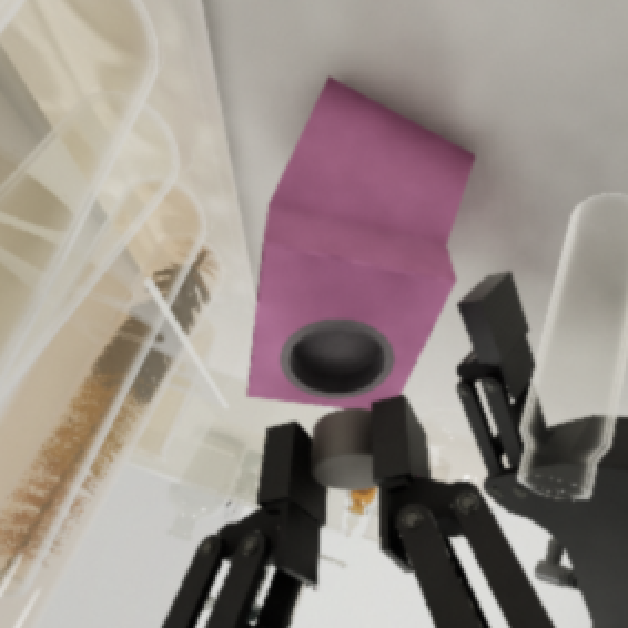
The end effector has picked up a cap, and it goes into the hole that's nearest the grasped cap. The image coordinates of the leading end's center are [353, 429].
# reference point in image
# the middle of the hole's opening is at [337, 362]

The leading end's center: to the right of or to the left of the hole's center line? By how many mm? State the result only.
3.6 mm right

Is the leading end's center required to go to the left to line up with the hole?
yes

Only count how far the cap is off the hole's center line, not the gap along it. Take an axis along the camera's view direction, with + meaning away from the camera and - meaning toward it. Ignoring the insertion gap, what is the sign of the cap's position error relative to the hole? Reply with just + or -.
+

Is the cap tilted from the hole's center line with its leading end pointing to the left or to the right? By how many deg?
1.3 degrees right

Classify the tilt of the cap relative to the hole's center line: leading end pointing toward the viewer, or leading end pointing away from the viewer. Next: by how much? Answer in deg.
4.5 degrees toward

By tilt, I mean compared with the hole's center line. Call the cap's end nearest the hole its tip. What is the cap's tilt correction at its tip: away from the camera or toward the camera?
The tip needs 4.5° away from the camera.

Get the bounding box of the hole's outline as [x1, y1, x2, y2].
[289, 326, 384, 393]

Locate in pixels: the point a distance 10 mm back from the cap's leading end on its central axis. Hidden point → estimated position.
[354, 465]

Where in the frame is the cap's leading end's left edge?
[312, 430]

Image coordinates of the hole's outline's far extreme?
[339, 393]

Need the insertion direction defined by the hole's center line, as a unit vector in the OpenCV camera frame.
[-0.07, -0.78, 0.62]

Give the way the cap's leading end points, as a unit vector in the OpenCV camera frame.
[-0.04, -0.83, 0.56]

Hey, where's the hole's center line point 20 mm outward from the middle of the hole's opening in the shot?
[338, 422]

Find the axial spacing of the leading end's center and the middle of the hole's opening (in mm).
19.9

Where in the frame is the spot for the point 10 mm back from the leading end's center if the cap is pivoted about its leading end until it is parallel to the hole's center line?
[355, 463]

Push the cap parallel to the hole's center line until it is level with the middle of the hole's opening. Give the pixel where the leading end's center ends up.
[351, 370]
